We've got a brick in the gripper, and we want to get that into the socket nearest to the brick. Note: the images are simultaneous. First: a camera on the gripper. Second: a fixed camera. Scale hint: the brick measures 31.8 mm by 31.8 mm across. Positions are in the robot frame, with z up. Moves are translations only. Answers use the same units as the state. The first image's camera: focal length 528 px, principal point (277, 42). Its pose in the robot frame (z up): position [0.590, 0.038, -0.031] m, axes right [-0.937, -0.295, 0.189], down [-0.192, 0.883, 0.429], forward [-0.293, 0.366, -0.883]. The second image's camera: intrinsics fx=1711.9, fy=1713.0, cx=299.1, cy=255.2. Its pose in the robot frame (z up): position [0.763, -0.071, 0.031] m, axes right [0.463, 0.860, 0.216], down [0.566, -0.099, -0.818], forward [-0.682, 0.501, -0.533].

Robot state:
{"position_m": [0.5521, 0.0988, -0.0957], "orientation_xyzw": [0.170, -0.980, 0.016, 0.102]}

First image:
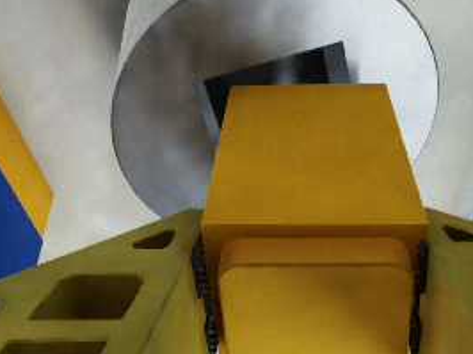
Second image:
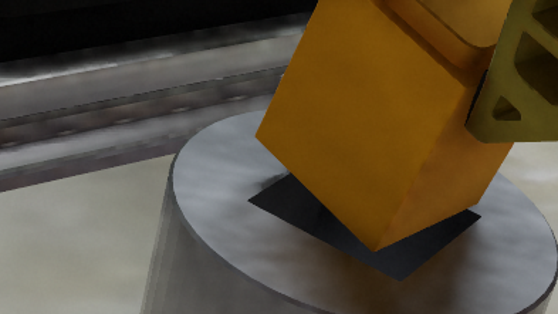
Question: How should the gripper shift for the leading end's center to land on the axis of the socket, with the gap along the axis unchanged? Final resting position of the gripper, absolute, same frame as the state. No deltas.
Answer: [0.5576, 0.0967, -0.0957]

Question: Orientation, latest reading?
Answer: [0.170, -0.980, 0.016, 0.102]
